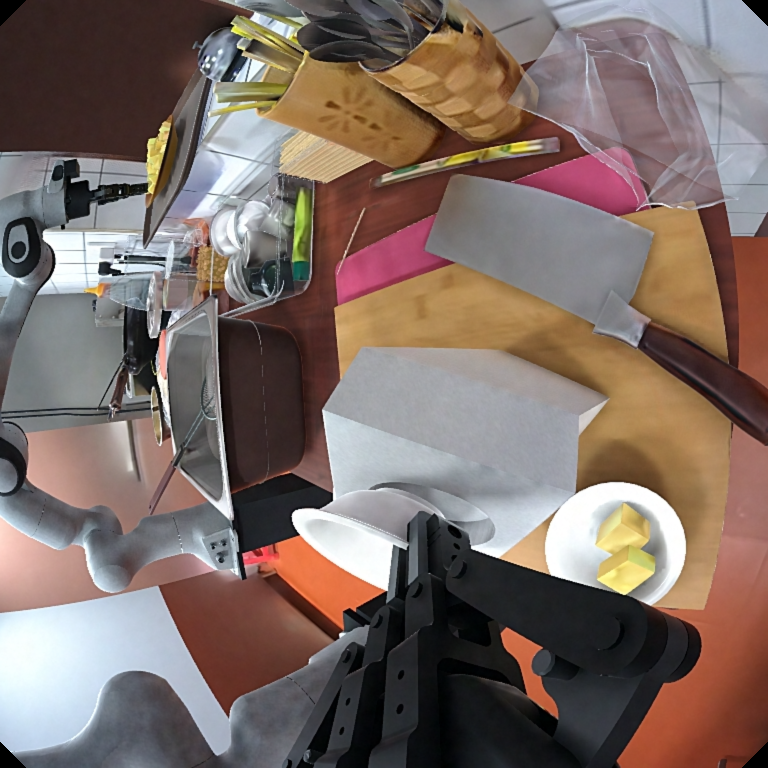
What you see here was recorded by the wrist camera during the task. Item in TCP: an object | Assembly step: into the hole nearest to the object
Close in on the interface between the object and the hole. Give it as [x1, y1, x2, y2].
[250, 370, 520, 640]
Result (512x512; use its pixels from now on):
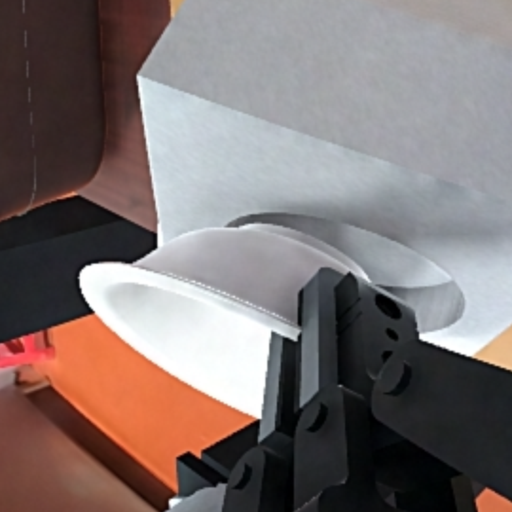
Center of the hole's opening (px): (339, 281)
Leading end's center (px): (300, 267)
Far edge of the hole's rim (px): (322, 319)
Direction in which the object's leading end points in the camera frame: [0.42, -0.65, 0.63]
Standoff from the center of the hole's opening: 3.1 mm
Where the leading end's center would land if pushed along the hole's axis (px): (304, 257)
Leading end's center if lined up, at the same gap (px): (335, 291)
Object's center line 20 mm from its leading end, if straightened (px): (274, 333)
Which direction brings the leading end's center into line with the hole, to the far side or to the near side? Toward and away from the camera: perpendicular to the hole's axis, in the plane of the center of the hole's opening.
Far side
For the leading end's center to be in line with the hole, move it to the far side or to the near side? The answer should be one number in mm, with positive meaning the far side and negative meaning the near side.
8.4
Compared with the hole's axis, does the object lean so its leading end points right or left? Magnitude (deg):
4.1° right
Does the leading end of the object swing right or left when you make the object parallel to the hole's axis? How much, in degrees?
4.1° left
